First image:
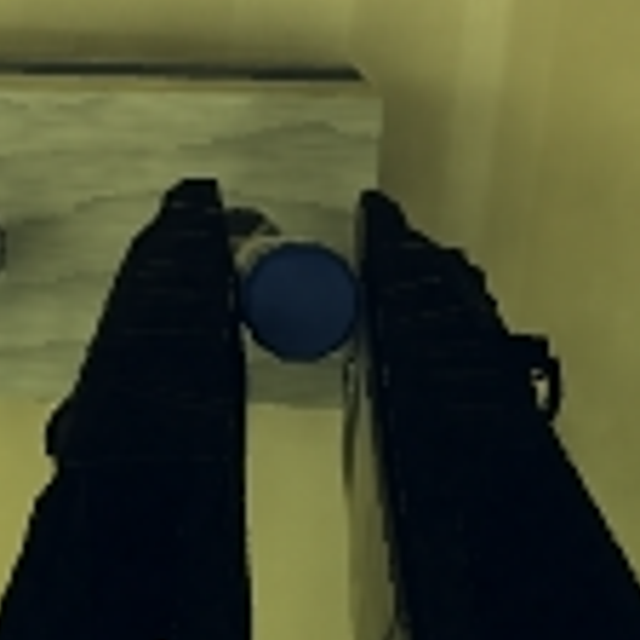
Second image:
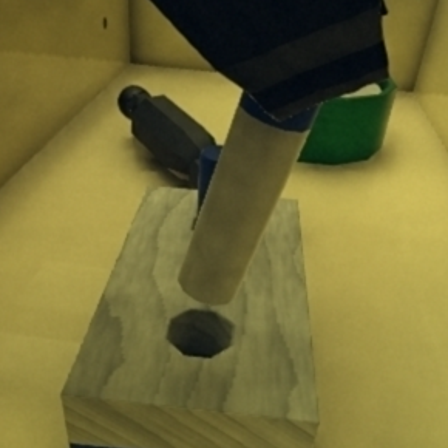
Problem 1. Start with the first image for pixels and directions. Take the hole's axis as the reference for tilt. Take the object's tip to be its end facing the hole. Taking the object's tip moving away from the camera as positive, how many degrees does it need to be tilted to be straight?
-14°
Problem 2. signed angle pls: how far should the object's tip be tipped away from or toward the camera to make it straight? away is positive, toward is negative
-14°
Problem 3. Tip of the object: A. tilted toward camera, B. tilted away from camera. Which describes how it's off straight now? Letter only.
B
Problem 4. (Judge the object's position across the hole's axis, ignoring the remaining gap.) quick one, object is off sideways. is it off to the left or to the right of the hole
to the right
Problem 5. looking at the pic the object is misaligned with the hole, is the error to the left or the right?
to the right
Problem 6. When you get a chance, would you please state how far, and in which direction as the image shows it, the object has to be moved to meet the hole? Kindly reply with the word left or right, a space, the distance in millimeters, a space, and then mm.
left 2.6 mm
